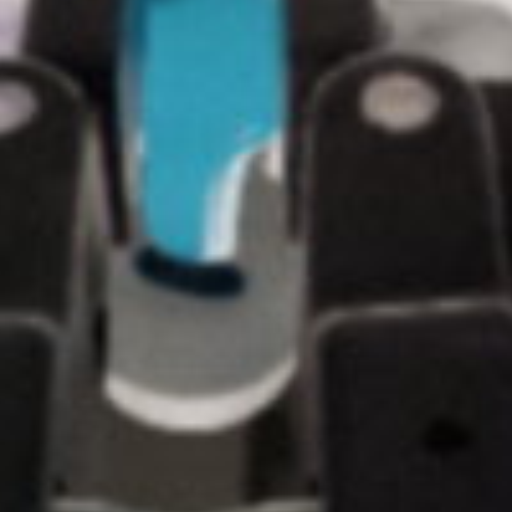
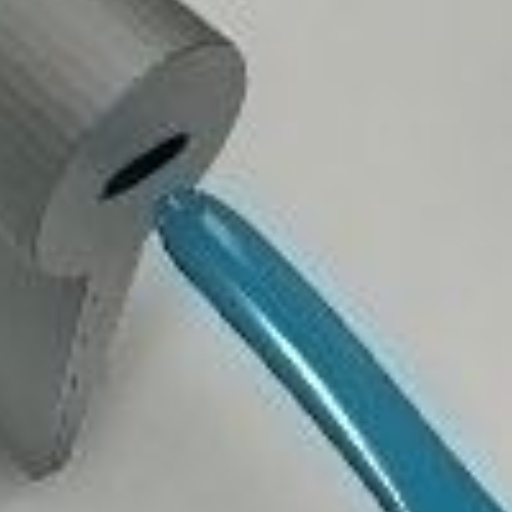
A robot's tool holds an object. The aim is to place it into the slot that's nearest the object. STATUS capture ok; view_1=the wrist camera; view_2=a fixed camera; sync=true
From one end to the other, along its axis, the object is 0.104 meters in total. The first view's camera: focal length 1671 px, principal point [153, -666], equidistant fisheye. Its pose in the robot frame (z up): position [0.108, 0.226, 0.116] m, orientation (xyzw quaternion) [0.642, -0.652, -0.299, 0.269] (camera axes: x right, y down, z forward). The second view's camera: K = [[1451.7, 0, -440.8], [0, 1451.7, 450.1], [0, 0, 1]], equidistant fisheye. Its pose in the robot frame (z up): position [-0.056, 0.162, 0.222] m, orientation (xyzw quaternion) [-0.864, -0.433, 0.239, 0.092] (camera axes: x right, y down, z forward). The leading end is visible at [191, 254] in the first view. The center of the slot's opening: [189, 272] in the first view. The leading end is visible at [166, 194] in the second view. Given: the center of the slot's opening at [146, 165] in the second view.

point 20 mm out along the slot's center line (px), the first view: [187, 244]
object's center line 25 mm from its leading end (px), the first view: [193, 196]
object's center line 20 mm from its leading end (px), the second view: [279, 317]
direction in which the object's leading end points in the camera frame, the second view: [-0.53, -0.75, 0.40]
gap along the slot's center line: 3.7 mm
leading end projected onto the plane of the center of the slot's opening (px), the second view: [144, 174]
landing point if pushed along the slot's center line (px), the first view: [191, 259]

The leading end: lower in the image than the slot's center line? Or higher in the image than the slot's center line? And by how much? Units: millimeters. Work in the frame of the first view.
1.8 mm higher

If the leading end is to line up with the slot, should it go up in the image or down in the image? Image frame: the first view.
down

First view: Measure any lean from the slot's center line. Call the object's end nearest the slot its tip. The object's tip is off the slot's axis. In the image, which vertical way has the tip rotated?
Down

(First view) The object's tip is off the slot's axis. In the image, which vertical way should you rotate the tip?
Up

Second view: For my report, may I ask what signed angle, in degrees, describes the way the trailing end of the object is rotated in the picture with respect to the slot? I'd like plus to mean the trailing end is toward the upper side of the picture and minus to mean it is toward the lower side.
-3°

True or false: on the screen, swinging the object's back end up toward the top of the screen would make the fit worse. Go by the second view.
False
